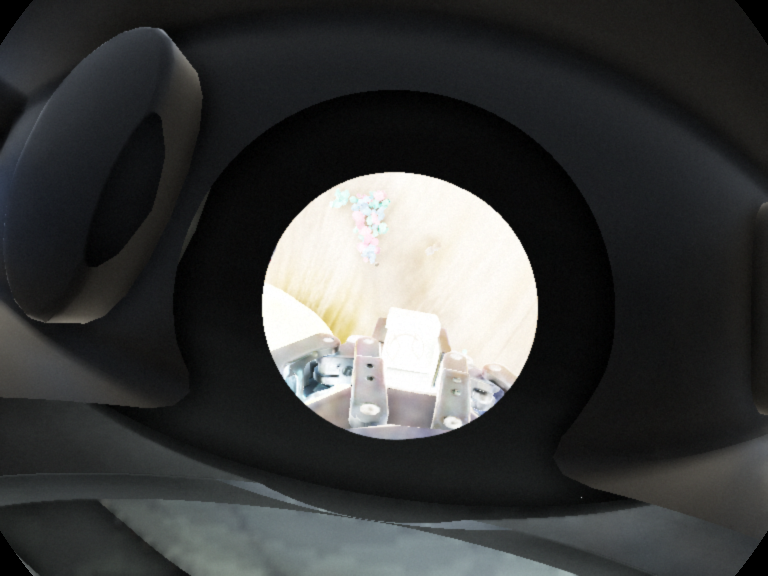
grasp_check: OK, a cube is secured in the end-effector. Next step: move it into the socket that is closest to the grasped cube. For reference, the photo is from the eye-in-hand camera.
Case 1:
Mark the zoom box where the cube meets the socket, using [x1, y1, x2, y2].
[310, 260, 460, 410]
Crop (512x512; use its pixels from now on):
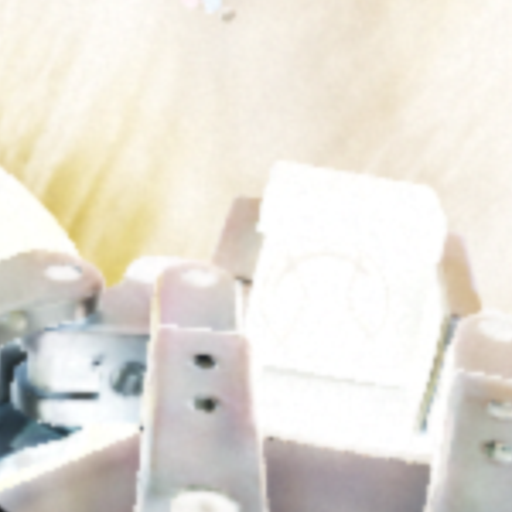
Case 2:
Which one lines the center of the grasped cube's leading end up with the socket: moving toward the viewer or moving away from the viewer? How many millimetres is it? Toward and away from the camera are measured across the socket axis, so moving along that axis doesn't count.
11 mm away
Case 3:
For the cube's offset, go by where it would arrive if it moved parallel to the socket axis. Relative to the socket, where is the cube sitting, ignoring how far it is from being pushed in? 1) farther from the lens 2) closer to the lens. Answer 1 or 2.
2
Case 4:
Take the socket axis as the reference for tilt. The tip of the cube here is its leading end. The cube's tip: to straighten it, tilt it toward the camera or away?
Away, by 4°.
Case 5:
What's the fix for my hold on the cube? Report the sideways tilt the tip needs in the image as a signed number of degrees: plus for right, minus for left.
5°
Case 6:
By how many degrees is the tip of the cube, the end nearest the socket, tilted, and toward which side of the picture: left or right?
5° to the left
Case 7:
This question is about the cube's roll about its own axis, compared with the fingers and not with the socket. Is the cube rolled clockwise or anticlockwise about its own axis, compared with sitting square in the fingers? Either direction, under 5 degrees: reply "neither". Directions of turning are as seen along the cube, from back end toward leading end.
neither
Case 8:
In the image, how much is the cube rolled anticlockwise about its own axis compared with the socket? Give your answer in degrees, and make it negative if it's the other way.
5
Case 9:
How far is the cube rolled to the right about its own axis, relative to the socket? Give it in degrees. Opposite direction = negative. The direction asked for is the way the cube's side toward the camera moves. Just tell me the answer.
5
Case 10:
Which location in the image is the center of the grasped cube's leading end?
(325, 346)
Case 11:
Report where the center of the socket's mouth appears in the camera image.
(337, 350)
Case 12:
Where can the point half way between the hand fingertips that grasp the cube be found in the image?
(339, 265)
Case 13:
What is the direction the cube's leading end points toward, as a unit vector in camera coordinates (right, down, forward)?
[-0.16, 0.98, 0.12]
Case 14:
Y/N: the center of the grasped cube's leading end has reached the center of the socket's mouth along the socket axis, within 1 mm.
No
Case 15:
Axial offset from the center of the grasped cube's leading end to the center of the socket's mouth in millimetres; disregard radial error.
6 mm
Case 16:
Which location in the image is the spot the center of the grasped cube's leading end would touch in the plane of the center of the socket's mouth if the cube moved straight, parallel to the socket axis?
(322, 374)
